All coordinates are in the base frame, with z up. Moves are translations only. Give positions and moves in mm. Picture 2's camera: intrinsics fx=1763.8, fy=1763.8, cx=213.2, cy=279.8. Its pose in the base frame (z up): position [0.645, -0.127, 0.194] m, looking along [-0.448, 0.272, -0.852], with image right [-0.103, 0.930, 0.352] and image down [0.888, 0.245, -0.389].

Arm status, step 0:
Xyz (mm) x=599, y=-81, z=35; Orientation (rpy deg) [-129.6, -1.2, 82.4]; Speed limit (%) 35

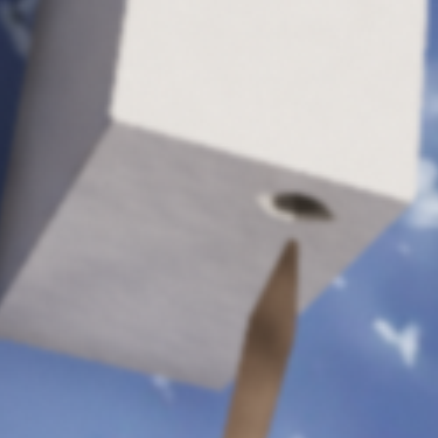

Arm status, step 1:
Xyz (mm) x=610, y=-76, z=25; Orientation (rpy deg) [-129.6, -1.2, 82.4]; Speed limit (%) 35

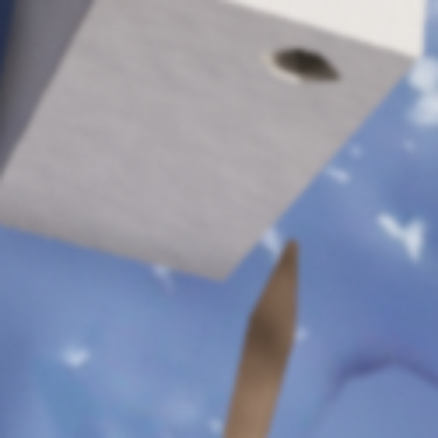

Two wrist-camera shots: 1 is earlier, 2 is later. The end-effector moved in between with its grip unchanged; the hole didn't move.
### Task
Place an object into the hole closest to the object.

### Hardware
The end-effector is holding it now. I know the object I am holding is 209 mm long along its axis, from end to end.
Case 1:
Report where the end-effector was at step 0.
x=599, y=-81, z=35

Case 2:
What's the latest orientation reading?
[-129.6, -1.2, 82.4]

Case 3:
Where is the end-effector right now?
x=610, y=-76, z=25
